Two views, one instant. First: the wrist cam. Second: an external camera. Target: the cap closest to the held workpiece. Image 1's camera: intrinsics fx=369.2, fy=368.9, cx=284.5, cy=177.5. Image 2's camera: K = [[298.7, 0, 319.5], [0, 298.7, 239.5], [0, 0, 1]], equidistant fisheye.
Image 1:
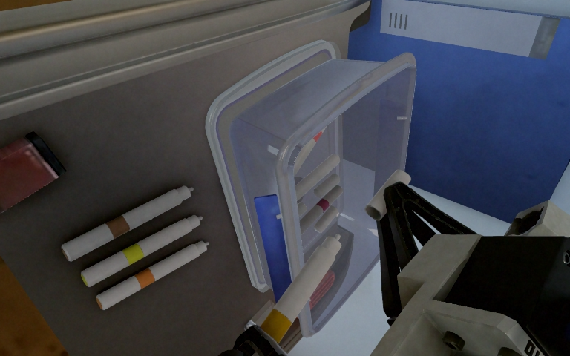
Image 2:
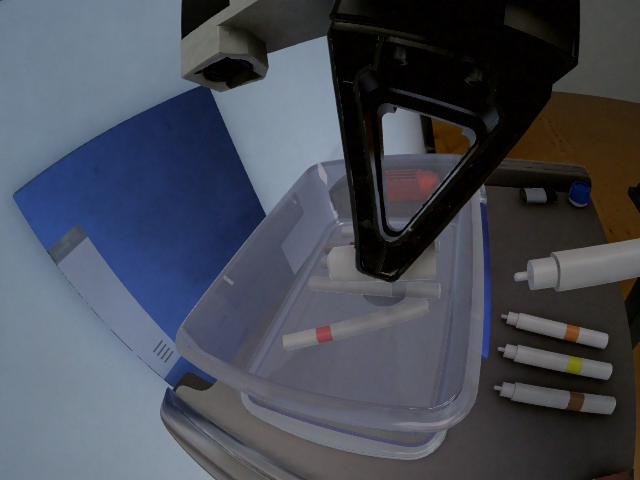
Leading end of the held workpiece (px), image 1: (339, 234)
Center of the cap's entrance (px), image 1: (373, 212)
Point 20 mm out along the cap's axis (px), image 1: (355, 234)
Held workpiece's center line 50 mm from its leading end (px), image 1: (292, 301)
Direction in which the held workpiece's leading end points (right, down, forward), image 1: [0.58, -0.65, 0.50]
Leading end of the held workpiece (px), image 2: (514, 277)
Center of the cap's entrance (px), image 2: (435, 259)
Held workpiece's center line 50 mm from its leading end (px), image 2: (630, 259)
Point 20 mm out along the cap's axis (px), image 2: (491, 255)
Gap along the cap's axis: 28.2 mm
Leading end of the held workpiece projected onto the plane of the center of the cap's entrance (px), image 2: (436, 282)
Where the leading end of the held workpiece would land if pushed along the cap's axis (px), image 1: (364, 203)

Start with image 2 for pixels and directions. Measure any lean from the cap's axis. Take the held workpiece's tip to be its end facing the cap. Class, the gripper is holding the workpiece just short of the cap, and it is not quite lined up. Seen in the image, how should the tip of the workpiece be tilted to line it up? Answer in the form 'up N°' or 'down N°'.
up 2°

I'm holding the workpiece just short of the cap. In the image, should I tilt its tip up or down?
Up

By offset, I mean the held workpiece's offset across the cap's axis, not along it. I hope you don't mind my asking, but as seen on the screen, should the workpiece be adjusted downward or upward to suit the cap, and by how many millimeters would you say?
Upward, 8.1 mm

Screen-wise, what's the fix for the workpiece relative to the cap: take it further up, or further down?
Take it further up on the screen.

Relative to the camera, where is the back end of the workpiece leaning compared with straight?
Toward the camera

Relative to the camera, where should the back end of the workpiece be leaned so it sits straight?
Away from the camera

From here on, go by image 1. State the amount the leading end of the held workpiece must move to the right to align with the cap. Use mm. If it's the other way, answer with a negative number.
7.7

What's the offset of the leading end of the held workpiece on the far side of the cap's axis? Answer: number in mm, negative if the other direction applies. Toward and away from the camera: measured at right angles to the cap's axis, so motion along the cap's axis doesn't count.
-2.4

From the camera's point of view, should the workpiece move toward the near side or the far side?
Toward the far side.
